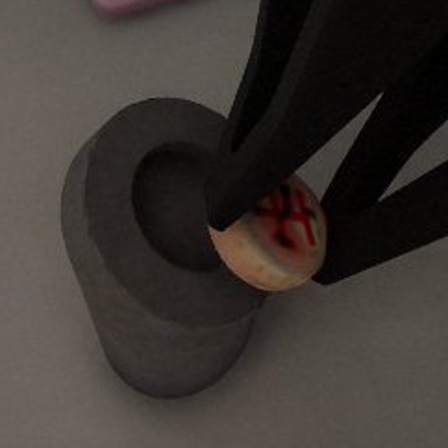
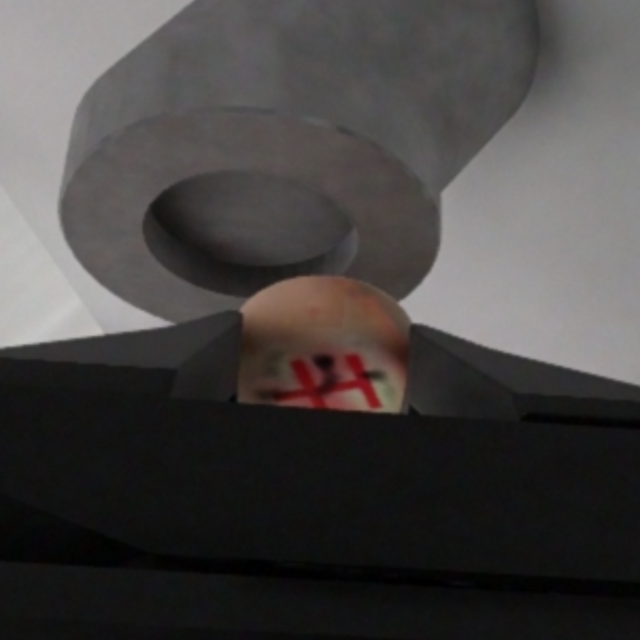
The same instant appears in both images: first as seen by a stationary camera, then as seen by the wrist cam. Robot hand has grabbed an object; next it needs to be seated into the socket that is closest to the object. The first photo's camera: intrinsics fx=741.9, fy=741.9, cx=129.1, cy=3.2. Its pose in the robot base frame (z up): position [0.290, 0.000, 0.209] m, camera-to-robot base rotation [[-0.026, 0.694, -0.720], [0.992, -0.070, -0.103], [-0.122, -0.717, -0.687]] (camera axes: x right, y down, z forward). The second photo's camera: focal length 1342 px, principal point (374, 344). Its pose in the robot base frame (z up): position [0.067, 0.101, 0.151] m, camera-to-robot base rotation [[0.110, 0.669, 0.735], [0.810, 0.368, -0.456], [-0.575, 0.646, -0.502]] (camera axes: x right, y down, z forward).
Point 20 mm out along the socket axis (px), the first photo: (236, 175)
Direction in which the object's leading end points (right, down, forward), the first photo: [-0.46, 0.59, 0.66]
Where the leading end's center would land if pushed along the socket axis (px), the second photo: (327, 265)
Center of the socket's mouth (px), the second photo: (250, 238)
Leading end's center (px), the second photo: (324, 331)

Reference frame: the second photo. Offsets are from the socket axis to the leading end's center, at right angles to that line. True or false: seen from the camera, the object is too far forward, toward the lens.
False

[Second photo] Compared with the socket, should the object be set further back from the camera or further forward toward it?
Further forward

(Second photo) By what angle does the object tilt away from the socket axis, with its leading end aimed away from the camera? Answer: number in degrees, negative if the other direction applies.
7

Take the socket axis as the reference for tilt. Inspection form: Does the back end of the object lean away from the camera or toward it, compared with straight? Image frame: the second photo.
The back end leans 7° toward the camera.
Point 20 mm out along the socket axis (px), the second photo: (240, 357)
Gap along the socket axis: 12 mm
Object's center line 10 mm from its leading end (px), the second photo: (322, 387)
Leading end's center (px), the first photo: (254, 232)
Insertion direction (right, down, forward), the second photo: [0.02, -0.85, 0.53]
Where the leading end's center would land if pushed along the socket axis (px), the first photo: (227, 246)
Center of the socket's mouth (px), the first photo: (191, 203)
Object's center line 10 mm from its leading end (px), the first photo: (281, 214)

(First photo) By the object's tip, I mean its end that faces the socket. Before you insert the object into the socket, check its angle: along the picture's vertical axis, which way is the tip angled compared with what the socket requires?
Down

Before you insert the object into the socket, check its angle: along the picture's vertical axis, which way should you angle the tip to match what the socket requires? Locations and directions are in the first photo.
Up

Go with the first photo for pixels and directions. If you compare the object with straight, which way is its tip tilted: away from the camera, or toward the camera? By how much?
Toward the camera, 6 degrees

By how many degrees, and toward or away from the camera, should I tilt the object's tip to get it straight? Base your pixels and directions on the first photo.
6 degrees, away from the camera.
